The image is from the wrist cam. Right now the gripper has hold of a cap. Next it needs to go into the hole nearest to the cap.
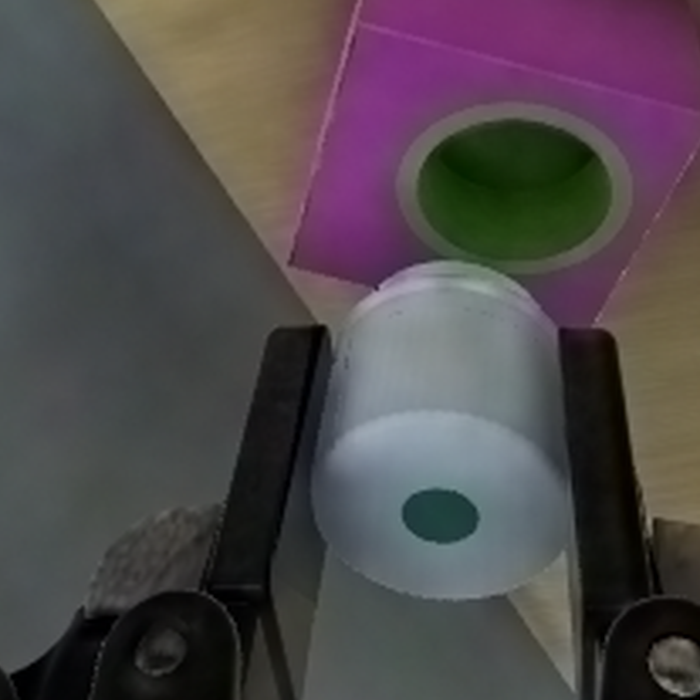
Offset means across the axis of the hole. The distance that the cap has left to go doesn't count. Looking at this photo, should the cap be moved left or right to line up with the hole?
It should be moved right.
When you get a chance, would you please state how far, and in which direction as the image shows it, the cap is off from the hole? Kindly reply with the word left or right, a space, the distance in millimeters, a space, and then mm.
left 8.1 mm
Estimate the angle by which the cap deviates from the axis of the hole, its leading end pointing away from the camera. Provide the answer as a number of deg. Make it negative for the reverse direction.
9.5
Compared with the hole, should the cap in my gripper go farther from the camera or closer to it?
It should go farther from the camera.
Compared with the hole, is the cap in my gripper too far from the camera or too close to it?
It's too close to the camera.
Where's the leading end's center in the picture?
[452, 336]
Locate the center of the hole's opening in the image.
[513, 194]
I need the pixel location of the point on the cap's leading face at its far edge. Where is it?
[451, 406]
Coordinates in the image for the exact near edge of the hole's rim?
[517, 119]
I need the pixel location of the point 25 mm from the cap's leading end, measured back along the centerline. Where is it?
[442, 488]
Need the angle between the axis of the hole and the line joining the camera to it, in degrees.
43.7°
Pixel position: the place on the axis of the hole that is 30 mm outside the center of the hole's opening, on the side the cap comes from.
[512, 345]
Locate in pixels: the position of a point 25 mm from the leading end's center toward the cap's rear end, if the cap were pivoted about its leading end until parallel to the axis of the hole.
[441, 511]
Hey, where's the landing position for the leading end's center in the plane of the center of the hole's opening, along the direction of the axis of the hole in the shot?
[463, 173]
